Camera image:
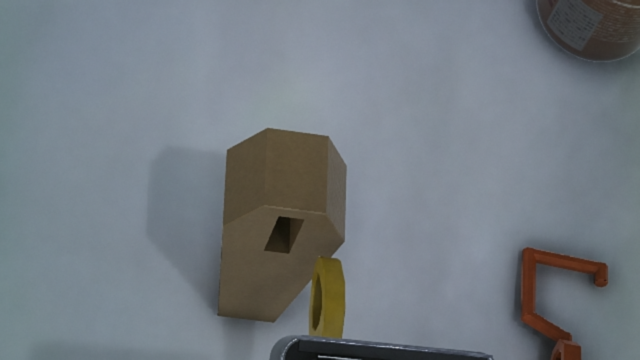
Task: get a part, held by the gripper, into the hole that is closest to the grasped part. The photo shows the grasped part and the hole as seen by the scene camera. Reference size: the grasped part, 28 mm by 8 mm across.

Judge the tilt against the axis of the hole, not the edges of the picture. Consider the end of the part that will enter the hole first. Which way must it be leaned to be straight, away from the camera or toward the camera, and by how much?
Toward the camera, 3.2°
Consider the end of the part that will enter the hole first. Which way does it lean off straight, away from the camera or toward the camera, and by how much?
Away from the camera, 3.2°
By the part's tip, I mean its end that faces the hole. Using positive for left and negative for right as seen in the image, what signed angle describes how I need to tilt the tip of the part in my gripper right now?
-1.6°
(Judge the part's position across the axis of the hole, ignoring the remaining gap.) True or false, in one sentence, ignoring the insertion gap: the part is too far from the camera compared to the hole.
True, it is too far from the camera.
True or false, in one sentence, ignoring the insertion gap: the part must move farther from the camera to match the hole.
False, it must not move farther from the camera.
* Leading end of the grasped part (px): x=326, y=260
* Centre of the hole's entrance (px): x=283, y=235
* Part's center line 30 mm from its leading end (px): x=326, y=326
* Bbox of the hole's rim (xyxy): [263, 216, 304, 253]
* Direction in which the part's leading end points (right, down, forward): [0.00, -0.84, 0.54]
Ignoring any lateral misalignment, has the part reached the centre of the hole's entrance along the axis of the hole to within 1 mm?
No
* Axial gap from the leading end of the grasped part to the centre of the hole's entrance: 9.8 mm
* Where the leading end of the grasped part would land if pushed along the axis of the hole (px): x=327, y=239
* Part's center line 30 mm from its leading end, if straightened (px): x=324, y=328
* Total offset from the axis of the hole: 17.5 mm
